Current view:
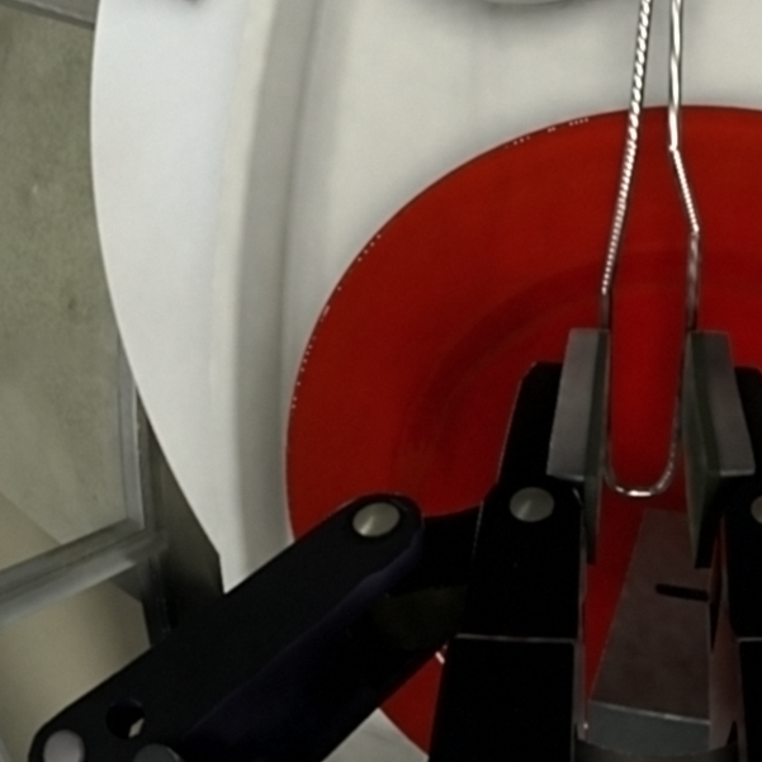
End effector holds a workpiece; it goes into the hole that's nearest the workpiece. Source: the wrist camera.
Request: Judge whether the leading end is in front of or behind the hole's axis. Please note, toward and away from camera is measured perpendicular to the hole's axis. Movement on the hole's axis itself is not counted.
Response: behind
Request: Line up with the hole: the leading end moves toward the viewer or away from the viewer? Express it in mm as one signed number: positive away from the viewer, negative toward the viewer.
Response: -4.8
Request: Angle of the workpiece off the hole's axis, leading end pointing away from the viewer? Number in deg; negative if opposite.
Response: -1
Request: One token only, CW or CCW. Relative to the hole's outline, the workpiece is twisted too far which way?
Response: CCW
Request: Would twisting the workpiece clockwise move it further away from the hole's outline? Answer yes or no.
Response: No
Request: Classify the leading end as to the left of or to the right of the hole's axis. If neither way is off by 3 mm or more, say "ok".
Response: left
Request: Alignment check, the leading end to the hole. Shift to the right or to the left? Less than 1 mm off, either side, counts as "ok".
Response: right
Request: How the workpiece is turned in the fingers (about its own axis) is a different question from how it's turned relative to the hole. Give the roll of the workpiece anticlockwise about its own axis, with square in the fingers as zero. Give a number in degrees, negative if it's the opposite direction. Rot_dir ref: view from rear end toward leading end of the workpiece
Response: -1
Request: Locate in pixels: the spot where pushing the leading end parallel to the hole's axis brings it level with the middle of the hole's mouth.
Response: (630, 571)
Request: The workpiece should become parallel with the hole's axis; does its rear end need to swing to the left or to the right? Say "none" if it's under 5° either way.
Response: none
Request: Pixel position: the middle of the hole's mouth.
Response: (692, 594)
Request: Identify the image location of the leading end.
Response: (636, 496)
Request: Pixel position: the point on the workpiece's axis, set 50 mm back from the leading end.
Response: (653, 267)
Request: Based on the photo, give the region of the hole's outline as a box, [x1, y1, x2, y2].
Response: [654, 583, 731, 603]
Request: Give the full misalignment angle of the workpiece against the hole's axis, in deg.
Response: 1°
